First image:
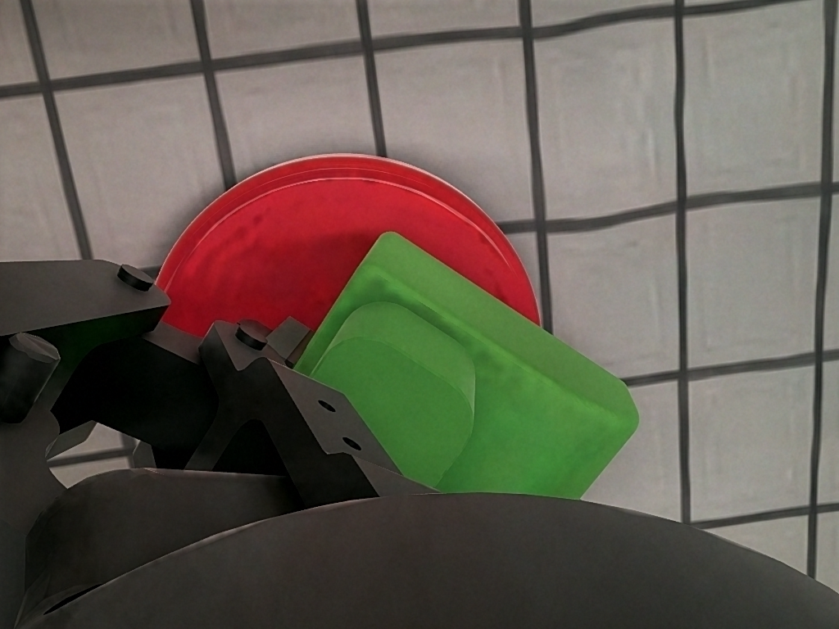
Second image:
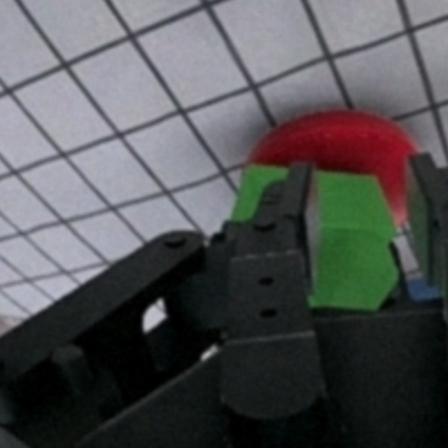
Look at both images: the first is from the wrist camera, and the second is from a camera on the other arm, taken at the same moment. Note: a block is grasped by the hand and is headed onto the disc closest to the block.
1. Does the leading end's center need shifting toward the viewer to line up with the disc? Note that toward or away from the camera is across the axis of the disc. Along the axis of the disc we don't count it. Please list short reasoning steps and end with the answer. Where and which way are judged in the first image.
The first image: leading end at (430, 419), disc at (346, 362)
The second image: leading end at (295, 217), disc at (335, 199)
Let g be the gap along the axis, d the offset away from the first image's camera, and s the offset to the right in the first image
s ≈ 18.9 mm
In the first image it looks 11.7 mm out along the axis: 0.34 g + 0.93 d - 0.14 s = 11.7
In the second image it looks 6.6 mm out along the axis: 0.77 g - 0.63 d + 0.13 s = 6.6
Solving: g = 13.9 mm, d = 10.4 mm
Final answer: yes
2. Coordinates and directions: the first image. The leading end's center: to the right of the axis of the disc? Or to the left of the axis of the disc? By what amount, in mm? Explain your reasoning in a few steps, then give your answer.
Leading end at (430, 419), disc at (346, 362)
Gap along the axis ≈ 13.9 mm
Pushed straight on, it lands at (425, 396)
Its miss has a component of 77.0 px to the right
Scale that way ≈ 4.08 px/mm
Offset = 77.0 / 4.08 = 18.9 mm
Final answer: right, 18.9 mm
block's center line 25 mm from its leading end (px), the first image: (421, 469)
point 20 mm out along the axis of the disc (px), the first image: (344, 393)
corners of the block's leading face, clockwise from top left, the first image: (386, 225), (631, 386), (468, 589), (241, 449)
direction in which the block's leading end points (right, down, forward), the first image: [0.08, -0.28, 0.96]
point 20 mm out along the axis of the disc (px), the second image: (338, 229)
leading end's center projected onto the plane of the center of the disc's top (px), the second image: (294, 195)
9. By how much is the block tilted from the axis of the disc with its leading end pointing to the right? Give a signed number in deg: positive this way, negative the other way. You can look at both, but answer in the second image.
-8
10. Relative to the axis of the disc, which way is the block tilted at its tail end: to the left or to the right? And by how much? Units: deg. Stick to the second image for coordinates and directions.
right, 8°
